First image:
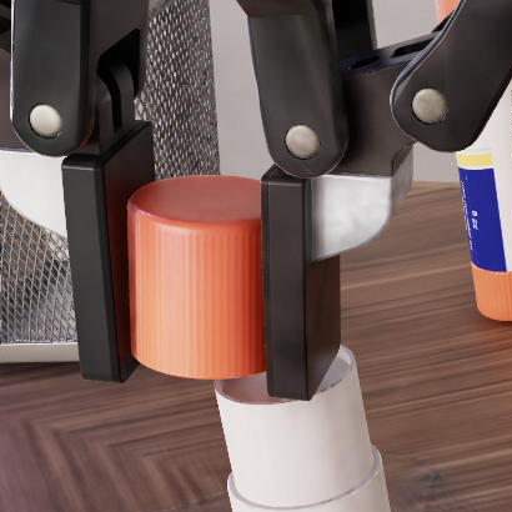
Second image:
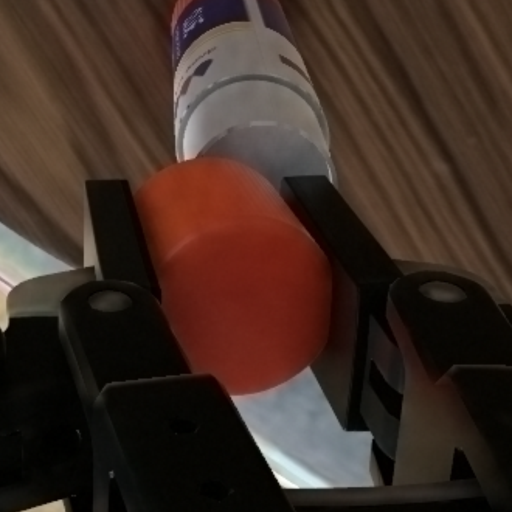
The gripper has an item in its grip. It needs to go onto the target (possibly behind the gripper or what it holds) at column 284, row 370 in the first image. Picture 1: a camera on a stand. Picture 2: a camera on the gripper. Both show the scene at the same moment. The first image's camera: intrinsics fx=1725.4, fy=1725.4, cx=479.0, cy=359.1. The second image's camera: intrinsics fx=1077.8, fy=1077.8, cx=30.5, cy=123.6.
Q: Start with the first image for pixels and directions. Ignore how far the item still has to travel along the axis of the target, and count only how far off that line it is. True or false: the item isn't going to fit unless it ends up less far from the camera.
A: False
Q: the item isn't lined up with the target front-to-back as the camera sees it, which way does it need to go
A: back, away from the camera
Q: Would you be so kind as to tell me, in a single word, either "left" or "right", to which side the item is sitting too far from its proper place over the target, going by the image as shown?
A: left
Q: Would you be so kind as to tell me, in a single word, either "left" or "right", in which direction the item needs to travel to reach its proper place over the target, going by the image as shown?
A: right
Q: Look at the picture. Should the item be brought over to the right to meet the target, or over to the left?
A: right
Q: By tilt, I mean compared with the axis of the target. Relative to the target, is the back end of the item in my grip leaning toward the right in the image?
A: Yes
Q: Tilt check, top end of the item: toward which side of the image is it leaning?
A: Right
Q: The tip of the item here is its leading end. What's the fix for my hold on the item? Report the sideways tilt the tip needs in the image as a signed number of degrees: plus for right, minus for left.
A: 11°
